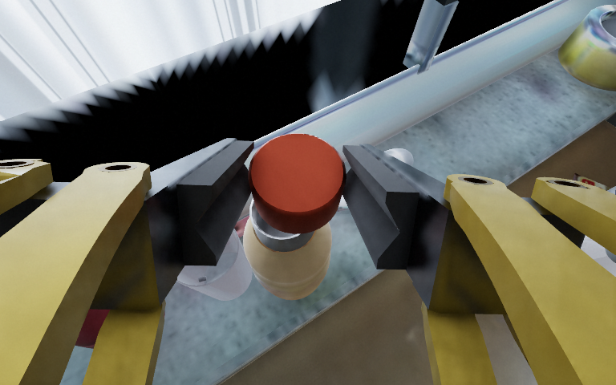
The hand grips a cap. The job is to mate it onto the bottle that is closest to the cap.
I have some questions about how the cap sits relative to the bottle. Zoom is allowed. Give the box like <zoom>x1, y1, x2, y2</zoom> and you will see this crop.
<zoom>200, 140, 390, 330</zoom>
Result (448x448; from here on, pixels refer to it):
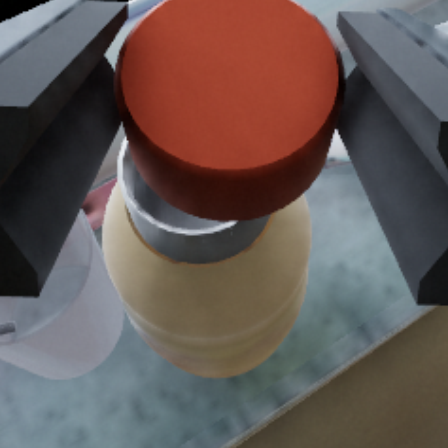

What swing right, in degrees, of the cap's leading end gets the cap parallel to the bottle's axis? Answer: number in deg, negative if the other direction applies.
1

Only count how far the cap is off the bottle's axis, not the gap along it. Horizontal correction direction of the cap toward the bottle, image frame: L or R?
L

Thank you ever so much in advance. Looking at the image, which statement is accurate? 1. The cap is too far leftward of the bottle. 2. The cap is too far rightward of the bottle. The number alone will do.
2

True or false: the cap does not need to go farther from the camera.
False

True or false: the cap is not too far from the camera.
True

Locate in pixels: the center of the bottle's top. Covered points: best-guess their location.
(196, 162)

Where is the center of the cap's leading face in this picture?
(230, 124)

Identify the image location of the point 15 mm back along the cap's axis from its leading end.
(230, 85)

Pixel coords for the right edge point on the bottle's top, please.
(276, 154)

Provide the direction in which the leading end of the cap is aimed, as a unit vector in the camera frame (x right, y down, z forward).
[-0.03, 0.46, 0.88]

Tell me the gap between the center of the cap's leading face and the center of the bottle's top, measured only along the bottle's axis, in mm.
22

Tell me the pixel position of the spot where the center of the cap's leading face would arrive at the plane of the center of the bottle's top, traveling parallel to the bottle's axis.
(231, 171)

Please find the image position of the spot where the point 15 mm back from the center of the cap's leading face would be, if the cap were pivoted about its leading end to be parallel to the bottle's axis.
(228, 84)
